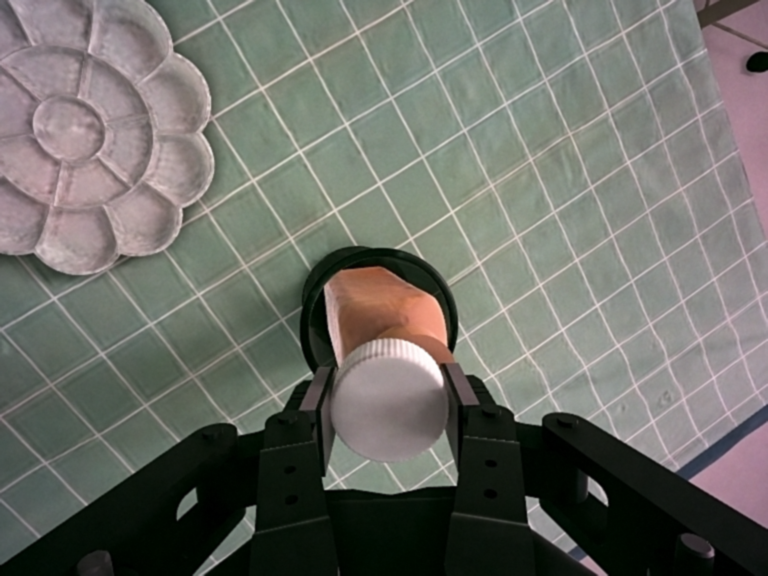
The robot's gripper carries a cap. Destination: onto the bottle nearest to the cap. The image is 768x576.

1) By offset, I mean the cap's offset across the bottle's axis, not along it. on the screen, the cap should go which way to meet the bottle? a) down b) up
b
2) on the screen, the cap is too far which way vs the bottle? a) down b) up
a
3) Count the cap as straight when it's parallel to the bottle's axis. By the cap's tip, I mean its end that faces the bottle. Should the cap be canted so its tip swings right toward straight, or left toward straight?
Left
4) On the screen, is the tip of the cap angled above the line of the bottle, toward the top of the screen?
Yes
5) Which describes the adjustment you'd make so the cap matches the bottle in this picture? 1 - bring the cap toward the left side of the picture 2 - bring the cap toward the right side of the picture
2
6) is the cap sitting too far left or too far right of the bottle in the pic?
too far left
